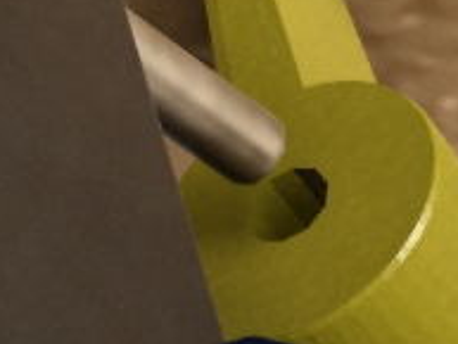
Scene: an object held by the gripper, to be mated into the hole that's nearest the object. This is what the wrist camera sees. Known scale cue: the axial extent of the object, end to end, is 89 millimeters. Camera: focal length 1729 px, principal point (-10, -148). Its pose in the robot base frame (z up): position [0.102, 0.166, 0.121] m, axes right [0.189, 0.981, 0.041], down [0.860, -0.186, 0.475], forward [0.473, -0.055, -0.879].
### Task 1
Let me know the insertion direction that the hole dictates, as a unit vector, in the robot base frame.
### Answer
[0.91, 0.41, 0.00]
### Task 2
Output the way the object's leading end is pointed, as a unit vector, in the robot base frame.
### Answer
[0.80, 0.59, -0.08]
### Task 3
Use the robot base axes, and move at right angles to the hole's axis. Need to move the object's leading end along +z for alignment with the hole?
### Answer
No
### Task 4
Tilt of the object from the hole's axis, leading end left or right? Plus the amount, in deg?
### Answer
12 degrees right
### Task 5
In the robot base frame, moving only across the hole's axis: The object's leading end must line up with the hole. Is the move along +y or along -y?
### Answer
-y
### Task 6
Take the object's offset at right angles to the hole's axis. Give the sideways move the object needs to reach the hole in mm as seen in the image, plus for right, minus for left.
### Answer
-0.8 mm
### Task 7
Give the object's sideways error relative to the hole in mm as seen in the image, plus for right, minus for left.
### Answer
+0.8 mm
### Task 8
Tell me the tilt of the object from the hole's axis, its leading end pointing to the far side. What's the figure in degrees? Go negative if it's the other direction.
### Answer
2
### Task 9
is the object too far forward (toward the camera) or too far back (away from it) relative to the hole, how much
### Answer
too far forward, 4.7 mm
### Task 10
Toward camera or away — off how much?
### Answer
4.7 mm toward the camera.
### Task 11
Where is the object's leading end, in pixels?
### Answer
(258, 152)
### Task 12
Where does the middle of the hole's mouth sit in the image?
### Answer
(287, 204)
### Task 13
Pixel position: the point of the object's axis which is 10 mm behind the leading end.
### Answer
(165, 87)
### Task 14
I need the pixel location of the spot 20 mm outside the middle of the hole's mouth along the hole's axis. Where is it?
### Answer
(149, 35)
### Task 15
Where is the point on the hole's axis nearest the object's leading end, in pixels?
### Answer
(226, 129)
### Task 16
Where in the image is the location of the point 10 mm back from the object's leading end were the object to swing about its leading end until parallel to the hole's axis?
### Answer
(186, 63)
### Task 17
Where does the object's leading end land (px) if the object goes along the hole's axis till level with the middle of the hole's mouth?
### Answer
(320, 229)
